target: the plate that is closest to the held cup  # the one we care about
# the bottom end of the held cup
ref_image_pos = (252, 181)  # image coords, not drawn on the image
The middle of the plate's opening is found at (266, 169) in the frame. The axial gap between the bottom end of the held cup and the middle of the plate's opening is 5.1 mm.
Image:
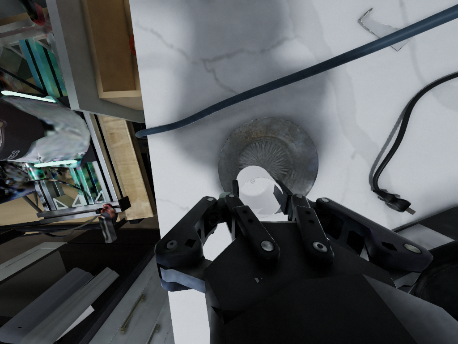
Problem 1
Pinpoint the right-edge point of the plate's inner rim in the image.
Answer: (317, 170)

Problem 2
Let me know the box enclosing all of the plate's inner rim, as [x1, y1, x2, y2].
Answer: [219, 118, 317, 213]

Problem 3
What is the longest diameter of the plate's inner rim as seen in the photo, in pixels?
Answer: 99

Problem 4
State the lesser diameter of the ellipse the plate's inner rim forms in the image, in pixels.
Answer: 94

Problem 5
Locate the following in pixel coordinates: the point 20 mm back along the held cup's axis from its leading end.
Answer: (255, 187)

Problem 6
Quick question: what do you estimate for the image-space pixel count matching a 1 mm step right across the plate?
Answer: 0.8

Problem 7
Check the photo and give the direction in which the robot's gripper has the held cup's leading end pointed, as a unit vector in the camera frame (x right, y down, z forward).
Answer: [0.01, -0.31, 0.95]

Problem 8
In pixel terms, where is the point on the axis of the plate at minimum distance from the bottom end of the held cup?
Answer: (267, 170)

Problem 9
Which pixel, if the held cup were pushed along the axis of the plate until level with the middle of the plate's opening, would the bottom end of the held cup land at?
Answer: (252, 180)

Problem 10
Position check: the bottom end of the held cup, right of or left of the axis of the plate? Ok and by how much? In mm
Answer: 19.0 mm left

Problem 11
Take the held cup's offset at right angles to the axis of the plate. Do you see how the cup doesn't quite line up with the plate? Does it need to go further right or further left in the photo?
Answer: It needs to go further right.

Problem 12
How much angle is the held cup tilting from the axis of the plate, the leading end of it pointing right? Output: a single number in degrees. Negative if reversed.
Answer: -3

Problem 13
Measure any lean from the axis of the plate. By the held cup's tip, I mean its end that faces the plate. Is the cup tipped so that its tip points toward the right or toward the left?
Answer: Its tip points toward the left.

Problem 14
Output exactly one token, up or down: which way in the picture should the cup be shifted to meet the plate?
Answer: up

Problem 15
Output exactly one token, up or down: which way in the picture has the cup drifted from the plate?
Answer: down

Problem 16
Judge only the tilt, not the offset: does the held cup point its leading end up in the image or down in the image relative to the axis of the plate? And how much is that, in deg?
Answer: 6° up

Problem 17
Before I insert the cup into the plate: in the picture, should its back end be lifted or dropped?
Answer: Lifted
